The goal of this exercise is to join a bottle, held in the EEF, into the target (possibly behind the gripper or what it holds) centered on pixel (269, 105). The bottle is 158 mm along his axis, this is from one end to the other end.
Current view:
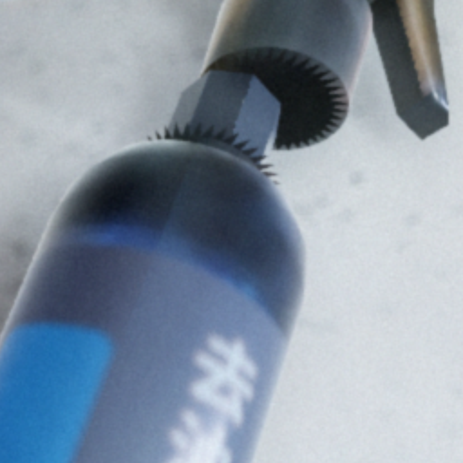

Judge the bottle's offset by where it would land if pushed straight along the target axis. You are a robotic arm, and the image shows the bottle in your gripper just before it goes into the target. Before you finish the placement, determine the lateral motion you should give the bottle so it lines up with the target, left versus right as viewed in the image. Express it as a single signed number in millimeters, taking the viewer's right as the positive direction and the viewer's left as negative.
+7.0 mm
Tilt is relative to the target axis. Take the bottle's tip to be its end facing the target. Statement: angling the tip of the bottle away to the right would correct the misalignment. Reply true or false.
false
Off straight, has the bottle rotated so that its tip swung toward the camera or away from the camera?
Away from the camera
